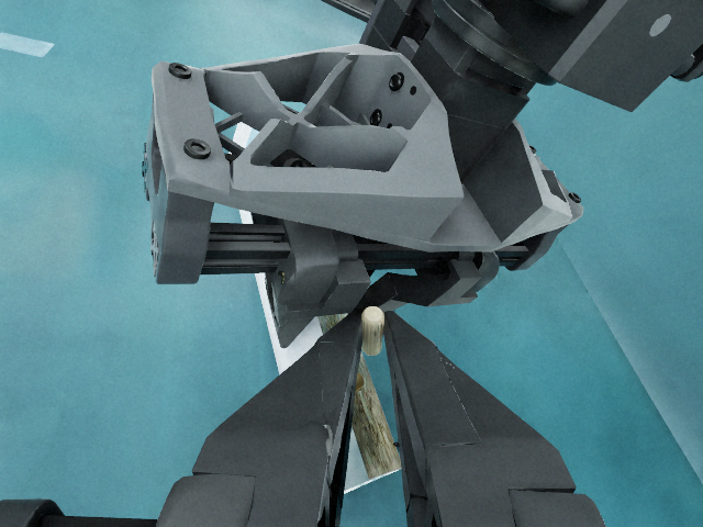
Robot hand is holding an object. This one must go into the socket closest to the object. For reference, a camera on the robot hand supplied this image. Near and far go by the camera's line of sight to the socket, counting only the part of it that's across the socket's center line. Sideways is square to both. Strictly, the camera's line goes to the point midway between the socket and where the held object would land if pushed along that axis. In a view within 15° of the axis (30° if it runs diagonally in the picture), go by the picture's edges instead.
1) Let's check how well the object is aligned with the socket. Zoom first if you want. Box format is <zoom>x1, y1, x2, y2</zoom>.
<zoom>320, 300, 450, 430</zoom>
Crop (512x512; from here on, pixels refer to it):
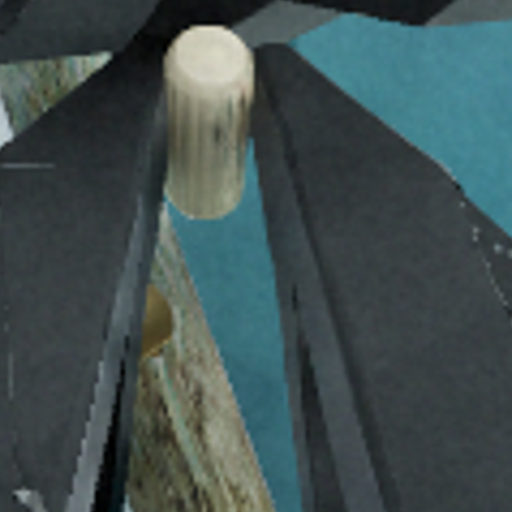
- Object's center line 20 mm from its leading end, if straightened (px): (306, 96)

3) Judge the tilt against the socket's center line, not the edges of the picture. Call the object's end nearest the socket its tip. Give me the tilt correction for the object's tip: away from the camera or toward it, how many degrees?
Toward the camera, 18°

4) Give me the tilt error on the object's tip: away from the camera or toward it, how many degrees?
Away from the camera, 18°
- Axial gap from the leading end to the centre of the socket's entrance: 13.8 mm
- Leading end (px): (203, 193)

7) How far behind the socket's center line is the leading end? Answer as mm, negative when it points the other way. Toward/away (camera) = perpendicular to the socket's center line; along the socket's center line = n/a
5.7

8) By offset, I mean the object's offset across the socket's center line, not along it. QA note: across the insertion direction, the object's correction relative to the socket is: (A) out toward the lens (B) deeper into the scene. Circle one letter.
A
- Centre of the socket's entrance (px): (140, 318)
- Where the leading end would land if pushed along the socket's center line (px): (142, 250)
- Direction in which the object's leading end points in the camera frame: [0.02, 0.66, 0.75]

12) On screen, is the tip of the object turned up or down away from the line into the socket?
down
